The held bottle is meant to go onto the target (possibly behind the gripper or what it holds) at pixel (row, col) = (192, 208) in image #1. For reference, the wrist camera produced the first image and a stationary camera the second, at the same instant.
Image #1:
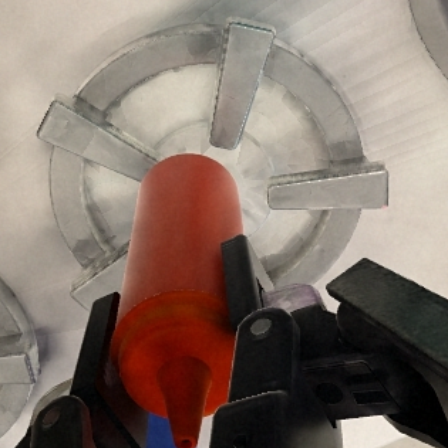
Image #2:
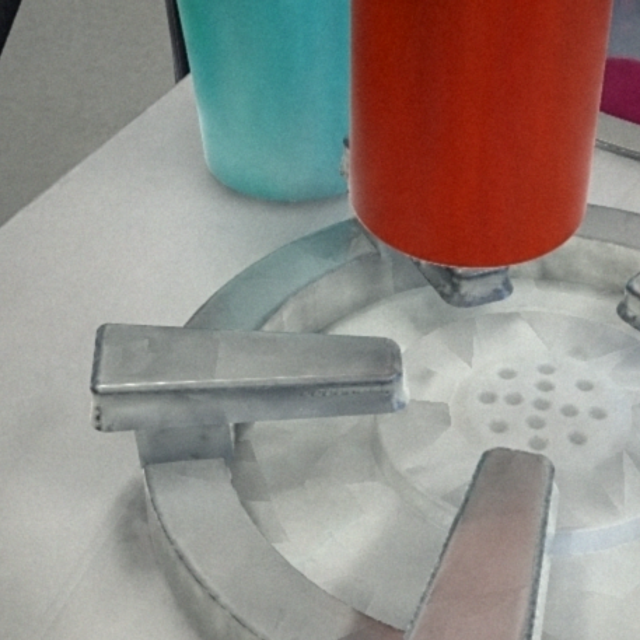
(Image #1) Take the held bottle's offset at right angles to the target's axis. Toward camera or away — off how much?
12.3 mm toward the camera.
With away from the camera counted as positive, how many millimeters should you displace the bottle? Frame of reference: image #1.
12.3 mm
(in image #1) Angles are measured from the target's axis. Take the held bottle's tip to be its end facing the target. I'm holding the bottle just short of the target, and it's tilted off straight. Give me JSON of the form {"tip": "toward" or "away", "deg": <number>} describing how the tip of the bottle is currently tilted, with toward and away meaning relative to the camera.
{"tip": "toward", "deg": 2}
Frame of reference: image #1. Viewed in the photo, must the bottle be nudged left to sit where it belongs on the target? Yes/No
No
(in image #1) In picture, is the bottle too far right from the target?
No
